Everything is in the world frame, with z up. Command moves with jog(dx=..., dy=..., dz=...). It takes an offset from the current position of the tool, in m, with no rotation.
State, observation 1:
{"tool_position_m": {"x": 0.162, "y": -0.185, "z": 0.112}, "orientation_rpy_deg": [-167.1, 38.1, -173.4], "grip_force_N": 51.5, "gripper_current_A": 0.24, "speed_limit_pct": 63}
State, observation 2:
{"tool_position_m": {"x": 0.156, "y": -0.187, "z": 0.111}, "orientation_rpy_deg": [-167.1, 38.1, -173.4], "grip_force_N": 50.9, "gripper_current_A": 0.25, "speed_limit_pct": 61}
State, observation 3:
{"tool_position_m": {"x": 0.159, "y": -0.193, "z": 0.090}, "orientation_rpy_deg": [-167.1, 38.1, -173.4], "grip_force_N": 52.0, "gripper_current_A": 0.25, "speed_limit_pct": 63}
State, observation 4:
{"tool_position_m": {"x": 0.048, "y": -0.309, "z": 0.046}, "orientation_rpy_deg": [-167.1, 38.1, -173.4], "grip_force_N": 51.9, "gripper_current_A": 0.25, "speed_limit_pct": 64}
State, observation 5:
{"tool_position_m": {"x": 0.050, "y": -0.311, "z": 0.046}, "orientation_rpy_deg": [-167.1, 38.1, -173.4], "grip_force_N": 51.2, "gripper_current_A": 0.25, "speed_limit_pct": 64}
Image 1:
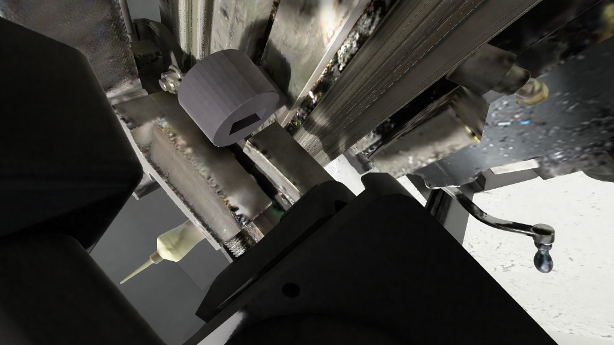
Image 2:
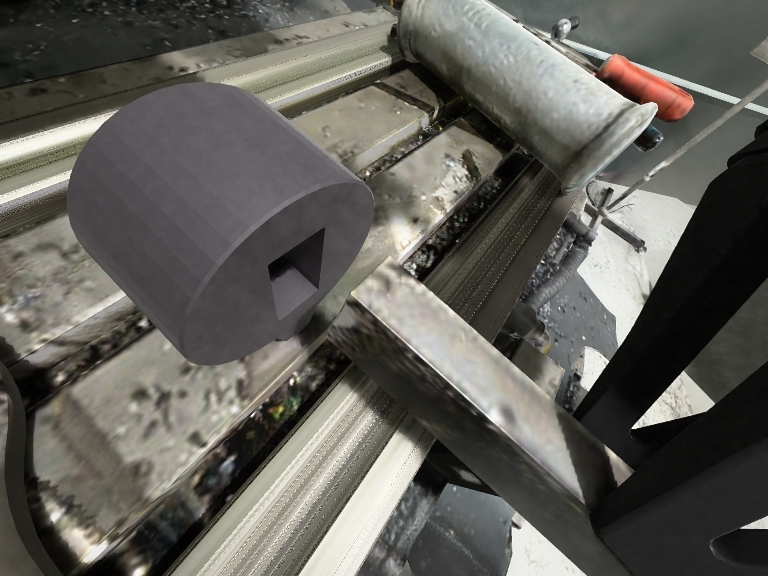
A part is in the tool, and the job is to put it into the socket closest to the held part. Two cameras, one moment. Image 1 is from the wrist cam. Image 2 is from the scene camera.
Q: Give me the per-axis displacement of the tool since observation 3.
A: {"x": -0.109, "y": -0.118, "z": -0.044}

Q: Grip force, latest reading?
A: 51.2 N
